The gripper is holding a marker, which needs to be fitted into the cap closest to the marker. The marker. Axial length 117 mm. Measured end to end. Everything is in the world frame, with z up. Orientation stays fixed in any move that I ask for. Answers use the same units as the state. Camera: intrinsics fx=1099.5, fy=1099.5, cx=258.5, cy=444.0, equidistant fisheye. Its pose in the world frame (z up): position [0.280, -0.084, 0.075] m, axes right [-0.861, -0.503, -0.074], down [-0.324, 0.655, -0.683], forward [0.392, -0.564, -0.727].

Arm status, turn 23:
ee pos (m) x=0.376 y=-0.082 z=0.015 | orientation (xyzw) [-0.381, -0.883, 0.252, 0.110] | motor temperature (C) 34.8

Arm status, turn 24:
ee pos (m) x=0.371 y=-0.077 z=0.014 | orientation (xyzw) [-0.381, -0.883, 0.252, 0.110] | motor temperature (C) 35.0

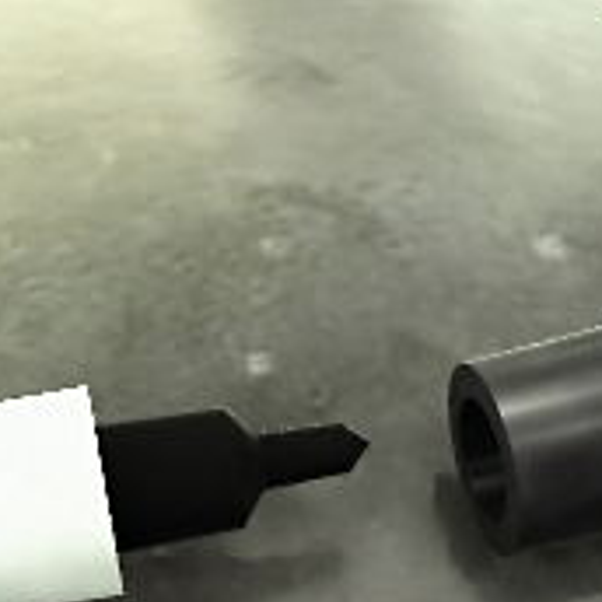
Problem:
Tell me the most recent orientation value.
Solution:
[-0.381, -0.883, 0.252, 0.110]

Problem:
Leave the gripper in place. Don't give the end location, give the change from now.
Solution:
x=0.000 y=0.000 z=0.000

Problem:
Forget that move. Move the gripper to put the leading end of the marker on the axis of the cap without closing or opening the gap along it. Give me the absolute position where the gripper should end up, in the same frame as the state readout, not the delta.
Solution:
x=0.370 y=-0.076 z=0.011
